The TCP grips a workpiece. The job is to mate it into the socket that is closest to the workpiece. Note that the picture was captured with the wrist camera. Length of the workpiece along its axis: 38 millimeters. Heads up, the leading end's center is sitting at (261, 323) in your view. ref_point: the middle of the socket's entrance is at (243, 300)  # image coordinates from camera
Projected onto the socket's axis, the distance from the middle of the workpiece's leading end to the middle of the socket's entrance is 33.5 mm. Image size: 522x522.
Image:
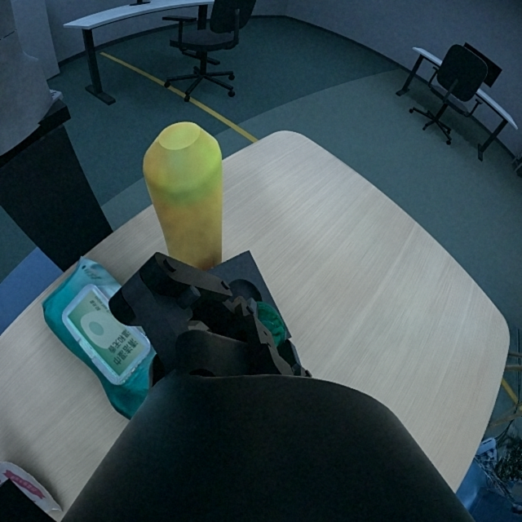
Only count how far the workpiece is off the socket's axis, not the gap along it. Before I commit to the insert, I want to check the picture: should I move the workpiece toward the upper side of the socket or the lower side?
Move it toward the upper side in the picture.
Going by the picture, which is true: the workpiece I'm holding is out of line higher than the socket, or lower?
lower
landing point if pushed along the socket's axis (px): (256, 314)
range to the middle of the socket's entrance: 22.5 cm
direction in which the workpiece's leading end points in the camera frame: [-0.07, 0.02, 1.00]
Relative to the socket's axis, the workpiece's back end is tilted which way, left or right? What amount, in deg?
Hard to tell from this view: somewhere between 33° left and 0°. I'd look again from closer, or from another side.
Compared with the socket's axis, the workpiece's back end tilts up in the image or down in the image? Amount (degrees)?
Hard to tell from this view: probably between 10° up and 23° down. I'd look again from closer, or from another side.
